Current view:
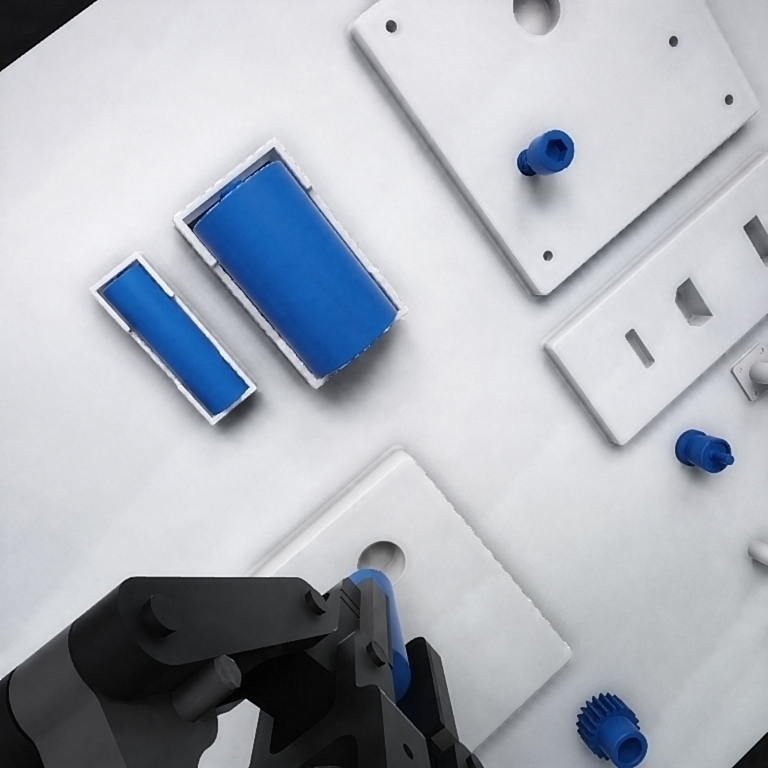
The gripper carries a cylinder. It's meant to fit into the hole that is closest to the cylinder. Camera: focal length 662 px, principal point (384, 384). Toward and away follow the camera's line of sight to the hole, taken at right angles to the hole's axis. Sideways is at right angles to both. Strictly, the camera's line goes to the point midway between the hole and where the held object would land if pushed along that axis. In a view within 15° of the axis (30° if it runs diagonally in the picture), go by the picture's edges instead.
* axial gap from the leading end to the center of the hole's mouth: 19.6 mm
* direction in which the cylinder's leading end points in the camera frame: [-0.07, -0.10, 0.99]
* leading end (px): (367, 593)
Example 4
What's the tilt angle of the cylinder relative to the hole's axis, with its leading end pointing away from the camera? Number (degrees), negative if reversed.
+6
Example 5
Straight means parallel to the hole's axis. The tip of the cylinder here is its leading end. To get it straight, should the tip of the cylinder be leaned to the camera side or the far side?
Lean it 6° to the camera side.
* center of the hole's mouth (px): (381, 564)
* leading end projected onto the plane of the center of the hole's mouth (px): (354, 567)
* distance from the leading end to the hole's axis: 9.4 mm
